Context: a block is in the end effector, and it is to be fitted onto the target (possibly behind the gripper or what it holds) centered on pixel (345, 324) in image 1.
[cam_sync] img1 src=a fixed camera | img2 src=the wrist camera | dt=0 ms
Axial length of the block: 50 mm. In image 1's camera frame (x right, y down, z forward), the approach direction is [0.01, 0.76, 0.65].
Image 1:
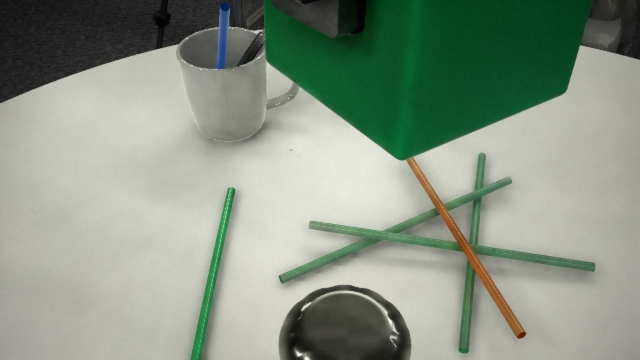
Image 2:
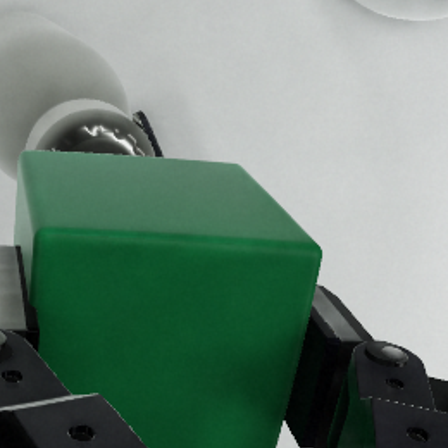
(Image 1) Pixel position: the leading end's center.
(410,79)

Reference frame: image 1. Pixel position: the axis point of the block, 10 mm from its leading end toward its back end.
(415,38)

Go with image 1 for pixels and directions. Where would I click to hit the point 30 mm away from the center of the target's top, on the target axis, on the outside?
(346,259)

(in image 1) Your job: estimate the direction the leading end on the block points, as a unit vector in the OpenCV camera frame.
[-0.02, 0.80, 0.60]

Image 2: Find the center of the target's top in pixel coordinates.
(99,179)

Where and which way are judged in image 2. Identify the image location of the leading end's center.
(121,260)

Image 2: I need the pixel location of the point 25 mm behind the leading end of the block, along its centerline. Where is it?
(141,309)

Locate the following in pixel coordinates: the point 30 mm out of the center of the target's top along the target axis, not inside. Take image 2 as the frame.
(120,207)

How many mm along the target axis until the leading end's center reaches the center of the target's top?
87 mm

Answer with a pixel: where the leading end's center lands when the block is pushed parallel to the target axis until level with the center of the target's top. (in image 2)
(61,161)

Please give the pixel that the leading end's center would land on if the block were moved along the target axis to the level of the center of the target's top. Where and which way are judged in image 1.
(387,316)

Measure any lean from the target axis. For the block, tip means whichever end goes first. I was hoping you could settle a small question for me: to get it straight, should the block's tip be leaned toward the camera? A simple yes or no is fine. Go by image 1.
No

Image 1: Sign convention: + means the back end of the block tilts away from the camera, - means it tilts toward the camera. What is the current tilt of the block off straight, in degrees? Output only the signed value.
+3.3

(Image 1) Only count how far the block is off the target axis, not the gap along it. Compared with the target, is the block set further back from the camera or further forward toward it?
Further back

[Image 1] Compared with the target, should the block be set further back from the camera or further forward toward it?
Further forward

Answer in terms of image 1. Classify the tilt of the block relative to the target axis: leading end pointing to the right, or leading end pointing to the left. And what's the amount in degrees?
1.3 deg left

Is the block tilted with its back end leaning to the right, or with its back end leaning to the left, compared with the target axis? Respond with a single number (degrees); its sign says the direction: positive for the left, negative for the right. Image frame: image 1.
-1.3
